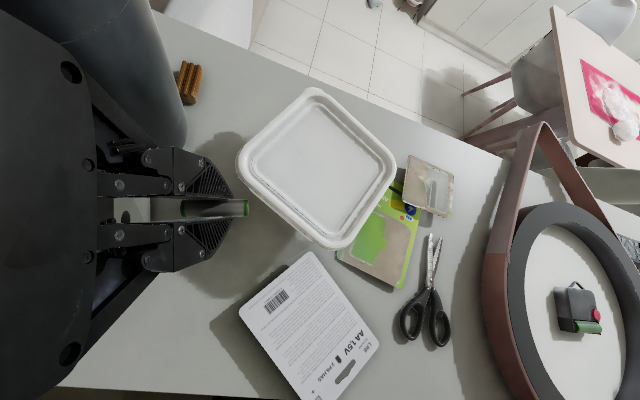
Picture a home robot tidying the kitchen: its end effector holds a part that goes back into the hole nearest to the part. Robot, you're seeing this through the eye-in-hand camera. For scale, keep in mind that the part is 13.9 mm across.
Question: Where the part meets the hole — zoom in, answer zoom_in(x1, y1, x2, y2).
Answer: zoom_in(90, 100, 280, 290)
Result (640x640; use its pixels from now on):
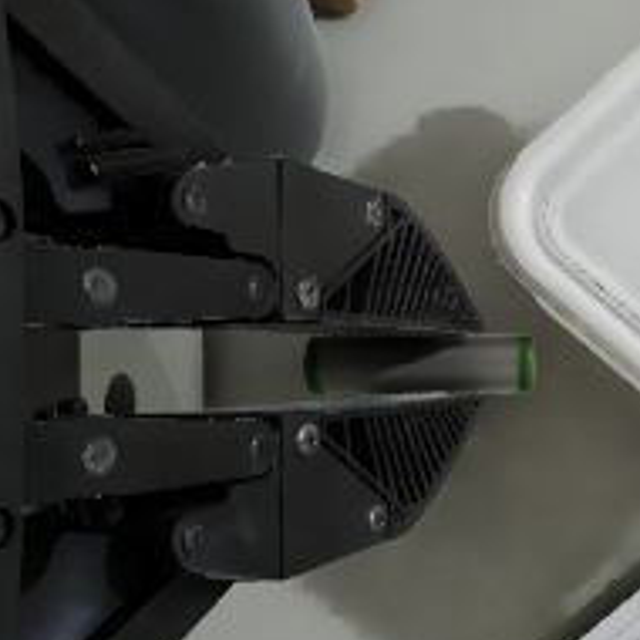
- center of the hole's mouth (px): (120,408)
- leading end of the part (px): (306,365)
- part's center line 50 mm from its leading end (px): (533,363)
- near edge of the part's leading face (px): (297,364)
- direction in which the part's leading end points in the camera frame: [-0.97, 0.00, -0.26]

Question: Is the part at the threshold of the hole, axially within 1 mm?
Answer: no
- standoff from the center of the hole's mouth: 31 mm
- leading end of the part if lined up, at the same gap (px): (293,405)
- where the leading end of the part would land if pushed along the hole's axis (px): (146,365)

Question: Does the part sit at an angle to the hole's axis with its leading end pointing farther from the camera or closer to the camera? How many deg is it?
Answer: farther, 4°

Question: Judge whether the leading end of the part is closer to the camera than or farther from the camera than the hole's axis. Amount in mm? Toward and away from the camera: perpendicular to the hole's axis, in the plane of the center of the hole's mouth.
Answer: farther, 12 mm

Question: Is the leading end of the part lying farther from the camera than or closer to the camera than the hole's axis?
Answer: farther

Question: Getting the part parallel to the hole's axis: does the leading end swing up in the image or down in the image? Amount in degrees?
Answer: 0°
